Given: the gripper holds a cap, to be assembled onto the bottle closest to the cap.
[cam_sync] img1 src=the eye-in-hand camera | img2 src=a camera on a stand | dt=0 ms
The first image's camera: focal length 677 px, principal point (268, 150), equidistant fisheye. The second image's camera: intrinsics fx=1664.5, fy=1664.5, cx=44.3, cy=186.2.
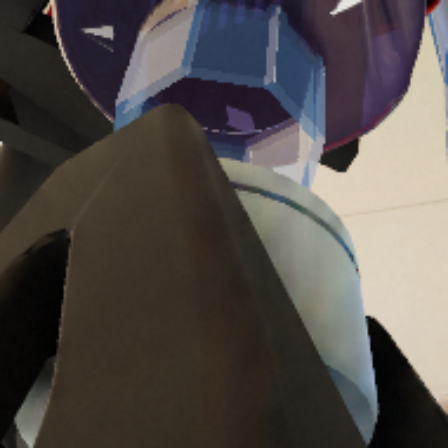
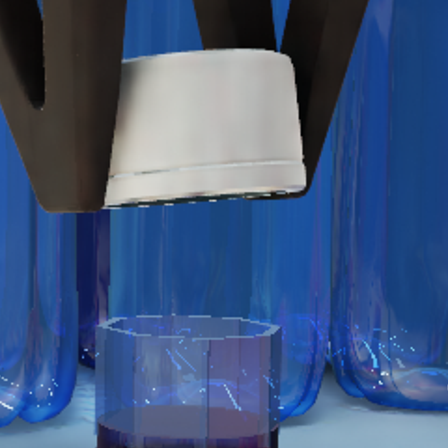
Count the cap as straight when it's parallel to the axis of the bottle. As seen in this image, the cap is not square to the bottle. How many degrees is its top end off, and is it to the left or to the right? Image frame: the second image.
6 degrees, to the left
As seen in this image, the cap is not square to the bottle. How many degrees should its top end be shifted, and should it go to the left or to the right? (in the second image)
6 degrees, to the right
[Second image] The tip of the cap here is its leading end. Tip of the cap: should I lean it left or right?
Left.
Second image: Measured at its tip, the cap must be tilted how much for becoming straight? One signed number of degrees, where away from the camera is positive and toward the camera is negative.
+5°
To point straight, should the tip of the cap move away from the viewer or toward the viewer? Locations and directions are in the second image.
away
